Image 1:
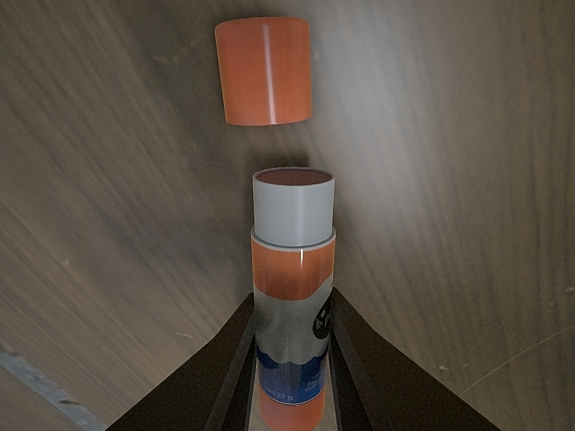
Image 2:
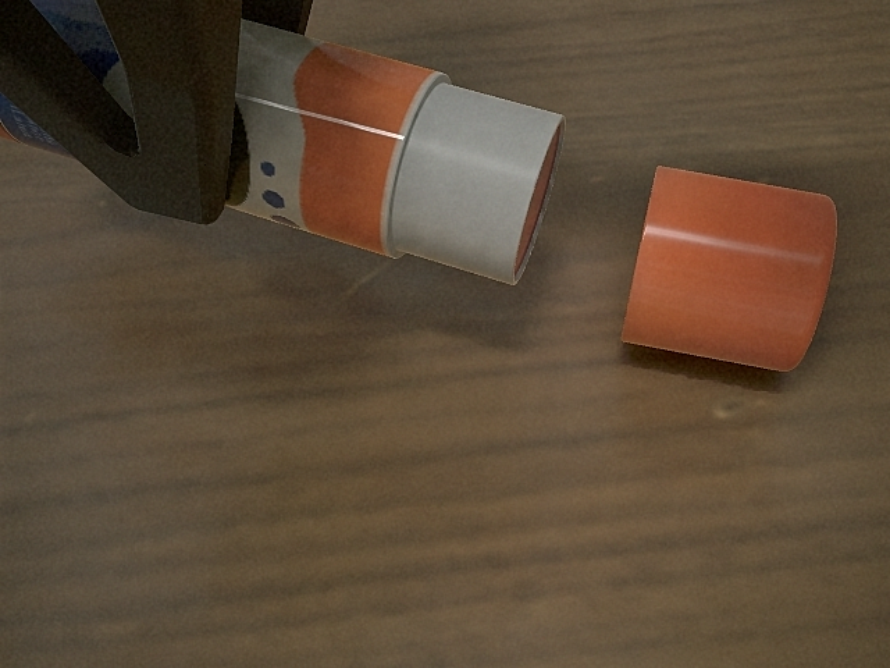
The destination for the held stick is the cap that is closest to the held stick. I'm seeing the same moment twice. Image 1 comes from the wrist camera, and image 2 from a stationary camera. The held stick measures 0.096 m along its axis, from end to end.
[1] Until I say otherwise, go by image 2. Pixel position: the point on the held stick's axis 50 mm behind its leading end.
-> x=218, y=109
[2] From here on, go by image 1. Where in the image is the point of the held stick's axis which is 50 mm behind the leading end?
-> x=292, y=312
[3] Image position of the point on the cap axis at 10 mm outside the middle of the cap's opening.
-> x=271, y=149
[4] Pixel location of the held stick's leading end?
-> x=293, y=175
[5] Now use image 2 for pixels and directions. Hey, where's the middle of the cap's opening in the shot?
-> x=639, y=254
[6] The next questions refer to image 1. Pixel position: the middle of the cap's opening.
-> x=269, y=117
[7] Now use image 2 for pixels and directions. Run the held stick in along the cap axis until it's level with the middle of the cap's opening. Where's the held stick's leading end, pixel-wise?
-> x=644, y=220
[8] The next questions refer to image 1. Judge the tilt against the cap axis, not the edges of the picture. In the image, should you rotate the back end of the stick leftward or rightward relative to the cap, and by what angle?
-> Rightward, 3.3°
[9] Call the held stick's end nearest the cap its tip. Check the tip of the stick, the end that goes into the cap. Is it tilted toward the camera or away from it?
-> Away from it
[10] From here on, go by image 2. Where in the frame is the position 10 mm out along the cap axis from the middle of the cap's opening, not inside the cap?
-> x=574, y=242
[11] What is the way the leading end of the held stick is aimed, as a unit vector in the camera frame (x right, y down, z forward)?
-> [0.94, 0.30, -0.16]
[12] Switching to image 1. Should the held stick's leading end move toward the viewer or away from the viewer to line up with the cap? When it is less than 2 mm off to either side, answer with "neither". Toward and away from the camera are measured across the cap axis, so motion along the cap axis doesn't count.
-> Away
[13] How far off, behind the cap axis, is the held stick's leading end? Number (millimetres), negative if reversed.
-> -15
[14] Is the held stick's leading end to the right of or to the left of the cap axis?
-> Right
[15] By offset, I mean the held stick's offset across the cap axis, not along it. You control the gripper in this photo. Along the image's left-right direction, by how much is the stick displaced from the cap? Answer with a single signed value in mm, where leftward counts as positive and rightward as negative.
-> -6 mm
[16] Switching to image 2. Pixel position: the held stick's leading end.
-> x=540, y=202
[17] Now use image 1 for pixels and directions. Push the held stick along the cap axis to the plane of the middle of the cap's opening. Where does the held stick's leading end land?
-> x=291, y=124
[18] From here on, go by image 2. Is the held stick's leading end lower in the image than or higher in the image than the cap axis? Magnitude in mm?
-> Higher, 5 mm
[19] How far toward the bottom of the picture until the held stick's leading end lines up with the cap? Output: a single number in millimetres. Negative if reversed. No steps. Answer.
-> 5
